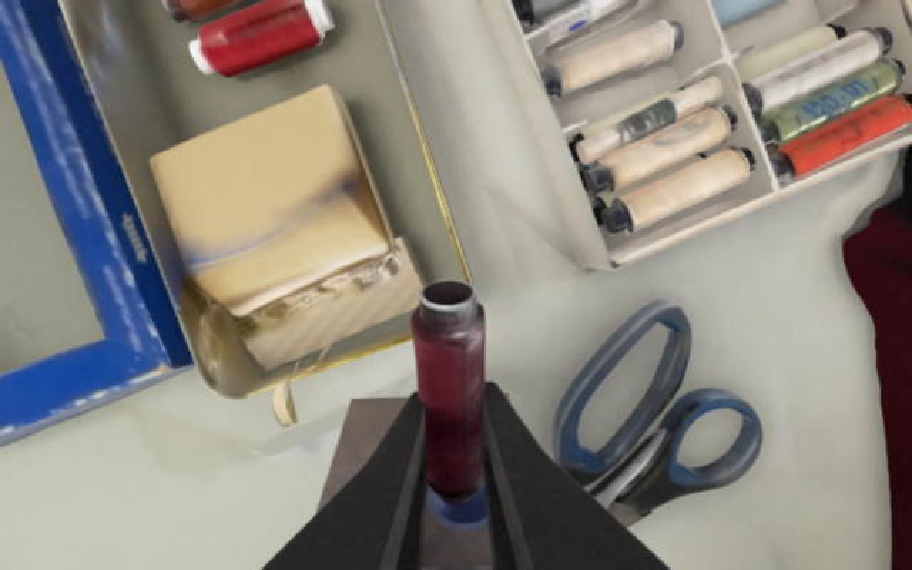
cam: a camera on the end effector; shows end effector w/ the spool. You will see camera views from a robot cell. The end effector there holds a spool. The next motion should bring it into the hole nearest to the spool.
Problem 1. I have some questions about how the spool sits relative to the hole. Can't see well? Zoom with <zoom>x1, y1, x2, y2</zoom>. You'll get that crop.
<zoom>240, 240, 570, 570</zoom>
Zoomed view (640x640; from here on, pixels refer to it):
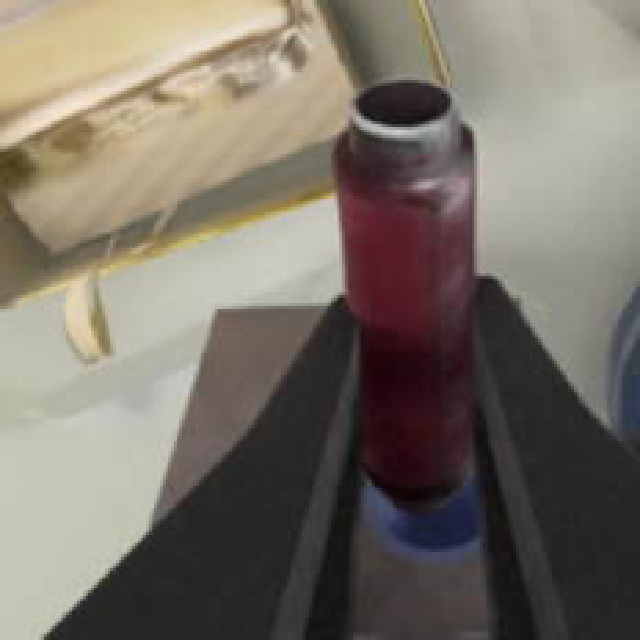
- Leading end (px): (420, 478)
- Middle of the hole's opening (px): (436, 497)
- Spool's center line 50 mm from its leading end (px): (407, 183)
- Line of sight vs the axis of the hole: 40.6°
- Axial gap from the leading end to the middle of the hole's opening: 7.0 mm
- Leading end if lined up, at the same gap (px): (435, 462)
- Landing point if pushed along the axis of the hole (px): (422, 513)

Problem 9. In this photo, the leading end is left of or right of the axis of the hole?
Left

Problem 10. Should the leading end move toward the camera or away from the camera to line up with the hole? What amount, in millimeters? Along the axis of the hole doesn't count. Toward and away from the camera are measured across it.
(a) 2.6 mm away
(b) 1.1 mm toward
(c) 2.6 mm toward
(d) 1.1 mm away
a

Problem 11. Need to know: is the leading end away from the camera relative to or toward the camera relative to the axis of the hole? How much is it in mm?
Toward, 2.6 mm

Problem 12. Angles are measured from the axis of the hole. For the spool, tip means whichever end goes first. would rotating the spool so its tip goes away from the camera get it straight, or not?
no

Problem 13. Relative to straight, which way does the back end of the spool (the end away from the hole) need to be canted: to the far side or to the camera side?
Far side
